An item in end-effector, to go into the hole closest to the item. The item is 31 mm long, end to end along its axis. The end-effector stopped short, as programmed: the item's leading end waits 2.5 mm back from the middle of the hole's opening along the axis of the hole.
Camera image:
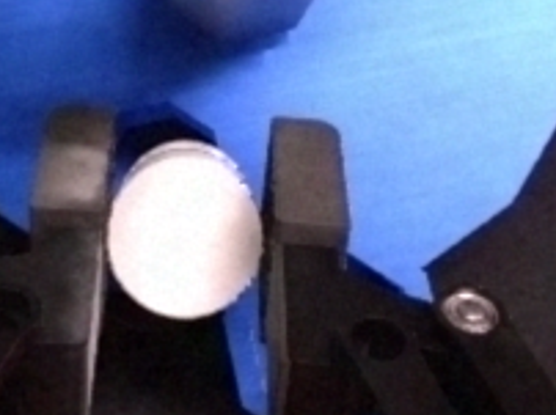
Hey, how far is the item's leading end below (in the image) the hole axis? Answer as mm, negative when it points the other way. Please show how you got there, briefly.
Leading end at (185, 206), hole at (155, 171)
Gap along the axis ≈ 2.5 mm
Pushed straight in, it lands at (186, 207)
Its miss has a component of 36.2 px down in the image
Scale that way ≈ 7.28 px/mm
Offset = 36.2 / 7.28 = 5.0 mm
Answer: 5.0

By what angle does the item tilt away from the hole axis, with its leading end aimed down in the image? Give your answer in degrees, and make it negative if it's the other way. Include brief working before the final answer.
Leading end at (185, 206)
30 mm back along its center line: (185, 236)
If it were straight, that would be at (170, 193)
The difference has a component of 42.8 px down in the image
At about 8.9 px/mm, that's 42.8 / 8.9 = 4.8 mm
Its tail end leans asin(4.8 / 30) = 9° that way, so its leading end points up in the image
Answer: -9

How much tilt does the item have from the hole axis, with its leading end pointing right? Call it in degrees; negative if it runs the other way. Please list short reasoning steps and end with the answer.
Leading end at (185, 206)
30 mm back along its center line: (185, 236)
If it were straight, that would be at (170, 193)
The difference has a component of 14.2 px right
At about 8.73 px/mm, that's 14.2 / 8.73 = 1.6 mm
Its tail end leans asin(1.6 / 30) = 3° that way, so its leading end points left
Answer: -3

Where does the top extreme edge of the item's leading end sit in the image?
(184, 140)

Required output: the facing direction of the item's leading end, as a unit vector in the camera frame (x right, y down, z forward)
[0.02, 0.08, 1.00]

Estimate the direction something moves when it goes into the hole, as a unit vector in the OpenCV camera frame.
[0.07, 0.24, 0.97]

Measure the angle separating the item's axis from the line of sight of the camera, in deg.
6

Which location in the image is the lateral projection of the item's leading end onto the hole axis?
(153, 170)
